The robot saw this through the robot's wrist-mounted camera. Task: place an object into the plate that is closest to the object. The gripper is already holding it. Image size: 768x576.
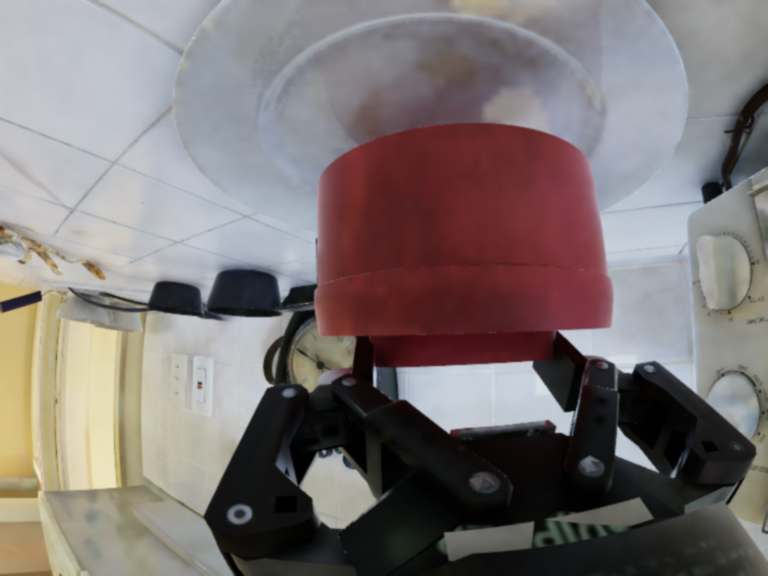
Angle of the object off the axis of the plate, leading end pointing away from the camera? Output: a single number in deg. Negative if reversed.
-6
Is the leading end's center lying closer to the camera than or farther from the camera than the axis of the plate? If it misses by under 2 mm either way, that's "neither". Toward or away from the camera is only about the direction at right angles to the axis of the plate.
farther
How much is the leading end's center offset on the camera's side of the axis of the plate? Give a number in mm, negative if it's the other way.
-10.2
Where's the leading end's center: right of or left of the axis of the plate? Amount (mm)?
8.9 mm right
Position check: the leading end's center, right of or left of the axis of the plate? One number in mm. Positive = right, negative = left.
+8.9
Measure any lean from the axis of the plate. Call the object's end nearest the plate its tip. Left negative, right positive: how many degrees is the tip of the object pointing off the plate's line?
-2°
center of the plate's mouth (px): (433, 165)
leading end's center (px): (455, 190)
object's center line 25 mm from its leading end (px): (458, 246)
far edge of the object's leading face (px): (453, 226)
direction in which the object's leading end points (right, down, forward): [-0.02, -0.99, 0.11]
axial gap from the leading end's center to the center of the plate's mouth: 7.4 mm
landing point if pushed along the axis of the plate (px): (454, 176)
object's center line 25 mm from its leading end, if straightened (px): (457, 245)
